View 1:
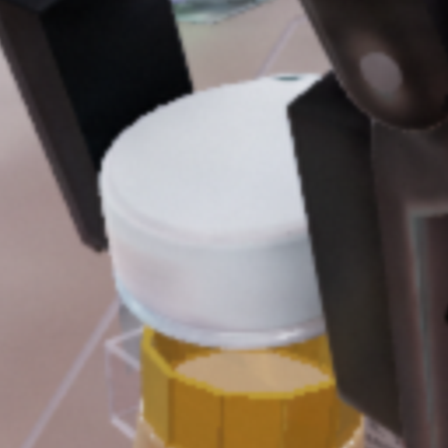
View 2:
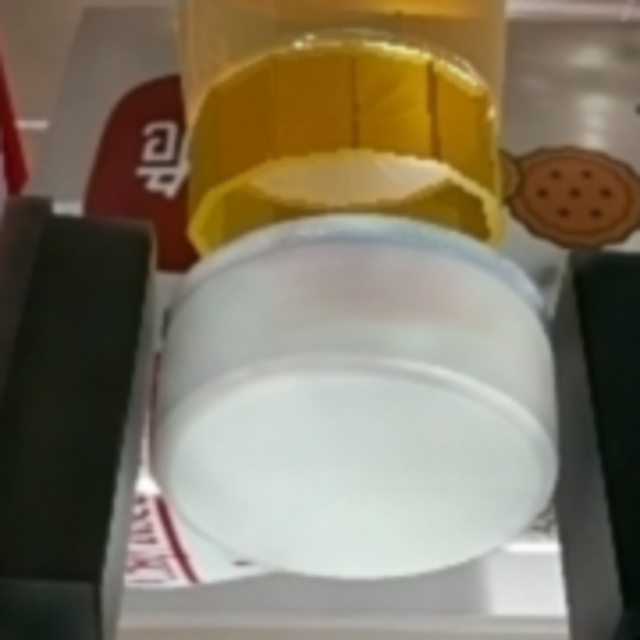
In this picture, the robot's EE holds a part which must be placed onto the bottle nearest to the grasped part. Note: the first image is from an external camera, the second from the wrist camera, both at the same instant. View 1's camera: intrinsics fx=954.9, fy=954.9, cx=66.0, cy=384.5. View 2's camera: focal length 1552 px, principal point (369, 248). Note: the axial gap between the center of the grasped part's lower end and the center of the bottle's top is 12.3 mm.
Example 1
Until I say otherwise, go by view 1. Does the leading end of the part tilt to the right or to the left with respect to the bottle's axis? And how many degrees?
Right, 6°
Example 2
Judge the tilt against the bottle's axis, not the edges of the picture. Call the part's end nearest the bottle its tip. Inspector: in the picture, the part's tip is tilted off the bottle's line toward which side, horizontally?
Right
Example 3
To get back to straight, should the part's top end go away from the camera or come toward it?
Away
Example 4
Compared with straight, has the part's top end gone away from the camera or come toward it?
Toward
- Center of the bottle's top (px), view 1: (253, 334)
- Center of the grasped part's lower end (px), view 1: (253, 257)
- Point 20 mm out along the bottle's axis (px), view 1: (261, 206)
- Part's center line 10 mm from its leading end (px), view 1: (249, 196)
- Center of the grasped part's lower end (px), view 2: (356, 339)
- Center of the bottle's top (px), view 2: (347, 234)
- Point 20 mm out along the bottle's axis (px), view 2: (351, 411)
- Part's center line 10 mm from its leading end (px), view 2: (355, 422)
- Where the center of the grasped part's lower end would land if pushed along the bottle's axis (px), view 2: (354, 233)
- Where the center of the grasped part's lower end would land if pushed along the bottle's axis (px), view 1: (249, 332)
